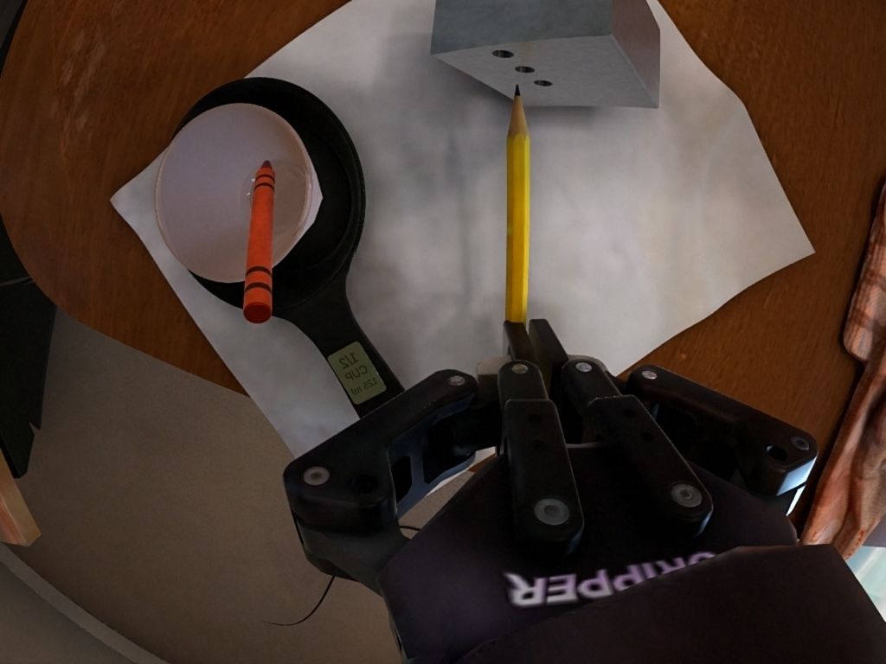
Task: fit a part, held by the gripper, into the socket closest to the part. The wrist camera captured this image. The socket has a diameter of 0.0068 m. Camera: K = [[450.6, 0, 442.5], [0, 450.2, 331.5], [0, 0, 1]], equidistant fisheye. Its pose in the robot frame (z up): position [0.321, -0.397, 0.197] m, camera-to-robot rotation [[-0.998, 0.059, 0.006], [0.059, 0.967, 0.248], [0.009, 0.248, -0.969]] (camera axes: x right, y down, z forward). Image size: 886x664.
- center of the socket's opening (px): (524, 69)
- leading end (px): (517, 84)
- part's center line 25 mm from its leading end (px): (518, 155)
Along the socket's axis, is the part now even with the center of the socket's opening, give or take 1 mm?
no
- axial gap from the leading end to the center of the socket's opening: 4.6 mm
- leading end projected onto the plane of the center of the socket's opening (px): (518, 71)
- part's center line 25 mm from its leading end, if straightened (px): (511, 154)
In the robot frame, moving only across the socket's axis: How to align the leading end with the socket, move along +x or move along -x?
-x
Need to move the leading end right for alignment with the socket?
yes
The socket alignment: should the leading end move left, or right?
right
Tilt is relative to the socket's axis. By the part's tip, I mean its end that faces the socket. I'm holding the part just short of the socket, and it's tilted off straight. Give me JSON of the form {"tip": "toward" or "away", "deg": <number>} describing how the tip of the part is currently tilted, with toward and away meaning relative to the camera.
{"tip": "toward", "deg": 7}
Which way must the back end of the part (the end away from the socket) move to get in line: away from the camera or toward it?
Toward it
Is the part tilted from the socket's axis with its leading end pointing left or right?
left
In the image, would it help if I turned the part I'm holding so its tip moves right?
Yes
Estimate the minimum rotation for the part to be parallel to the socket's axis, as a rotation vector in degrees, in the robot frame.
[6, -1, -6]
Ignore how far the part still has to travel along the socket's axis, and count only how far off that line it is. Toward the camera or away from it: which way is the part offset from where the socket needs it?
Away
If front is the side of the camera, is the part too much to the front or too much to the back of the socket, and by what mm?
Too much to the back, 2.9 mm.
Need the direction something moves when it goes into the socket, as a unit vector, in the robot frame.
[-0.15, -0.99, 0.00]
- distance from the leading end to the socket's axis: 3.6 mm
